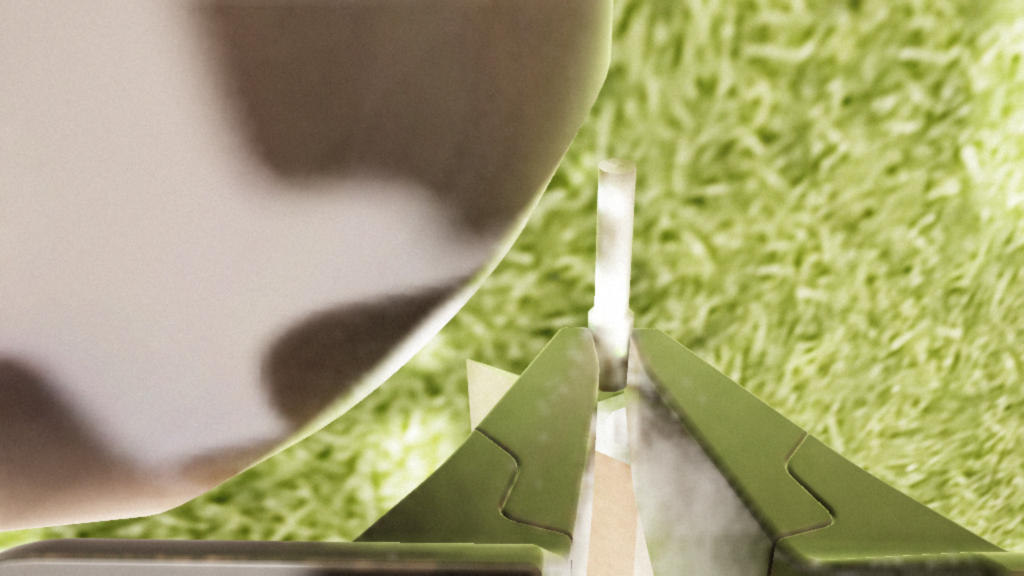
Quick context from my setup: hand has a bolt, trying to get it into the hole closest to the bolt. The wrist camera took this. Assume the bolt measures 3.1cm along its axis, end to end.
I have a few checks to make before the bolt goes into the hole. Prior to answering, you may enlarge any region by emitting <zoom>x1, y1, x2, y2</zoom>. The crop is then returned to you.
<zoom>450, 150, 780, 480</zoom>
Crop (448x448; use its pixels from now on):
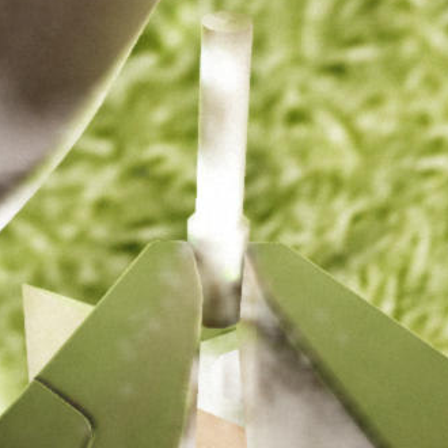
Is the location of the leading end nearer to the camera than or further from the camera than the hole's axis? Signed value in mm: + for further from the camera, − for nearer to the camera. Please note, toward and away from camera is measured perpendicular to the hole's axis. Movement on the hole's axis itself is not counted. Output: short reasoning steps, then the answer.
Leading end at [215, 309], hole at [254, 376]
Gap along the axis ≈ 5.3 mm
Pushed straight in, it lands at [213, 350]
Its miss has a component of 22.3 px further from the camera
Scale that way ≈ 6.61 px/mm
Offset = 22.3 / 6.61 = 3.4 mm
Final answer: +3.4
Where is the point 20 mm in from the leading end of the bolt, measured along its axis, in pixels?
[222, 134]
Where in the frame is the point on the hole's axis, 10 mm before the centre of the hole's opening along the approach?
[260, 295]
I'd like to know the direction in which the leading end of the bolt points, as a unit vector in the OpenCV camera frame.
[0.03, 0.84, 0.54]
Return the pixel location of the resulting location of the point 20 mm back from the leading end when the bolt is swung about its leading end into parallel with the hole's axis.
[222, 134]
